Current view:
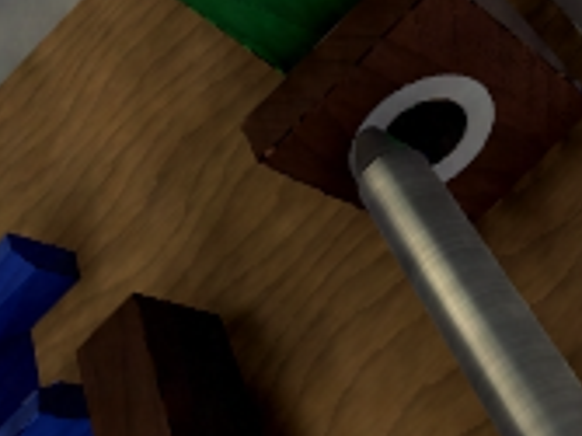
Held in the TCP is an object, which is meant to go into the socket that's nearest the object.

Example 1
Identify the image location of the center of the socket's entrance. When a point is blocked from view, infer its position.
x=423, y=137
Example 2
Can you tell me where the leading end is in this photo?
x=367, y=136
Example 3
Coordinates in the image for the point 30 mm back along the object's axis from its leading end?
x=482, y=317
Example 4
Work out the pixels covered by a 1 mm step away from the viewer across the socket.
4.8
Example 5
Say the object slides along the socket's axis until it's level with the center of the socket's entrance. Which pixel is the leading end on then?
x=362, y=128
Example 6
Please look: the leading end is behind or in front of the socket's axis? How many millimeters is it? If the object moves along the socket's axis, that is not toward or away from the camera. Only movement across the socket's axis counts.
in front, 8.0 mm
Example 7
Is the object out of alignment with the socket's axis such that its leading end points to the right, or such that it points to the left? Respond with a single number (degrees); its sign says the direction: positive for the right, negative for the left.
-1
